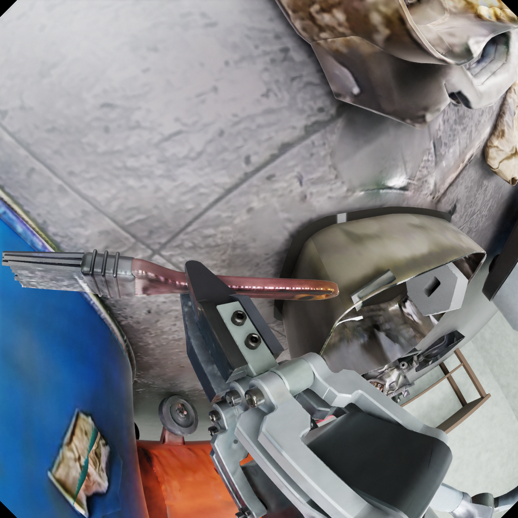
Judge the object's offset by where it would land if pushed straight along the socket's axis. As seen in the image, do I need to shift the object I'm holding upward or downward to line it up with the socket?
upward
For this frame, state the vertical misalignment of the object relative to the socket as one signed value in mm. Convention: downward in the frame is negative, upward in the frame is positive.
-9.9 mm
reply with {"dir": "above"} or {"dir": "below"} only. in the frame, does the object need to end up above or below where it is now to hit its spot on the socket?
{"dir": "above"}
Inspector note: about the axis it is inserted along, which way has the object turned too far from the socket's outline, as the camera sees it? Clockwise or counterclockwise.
clockwise
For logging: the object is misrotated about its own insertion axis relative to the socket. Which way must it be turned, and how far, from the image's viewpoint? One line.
counterclockwise 22 degrees
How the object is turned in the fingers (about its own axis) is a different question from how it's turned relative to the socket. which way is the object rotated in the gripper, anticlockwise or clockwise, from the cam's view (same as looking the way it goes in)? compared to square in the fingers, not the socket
clockwise
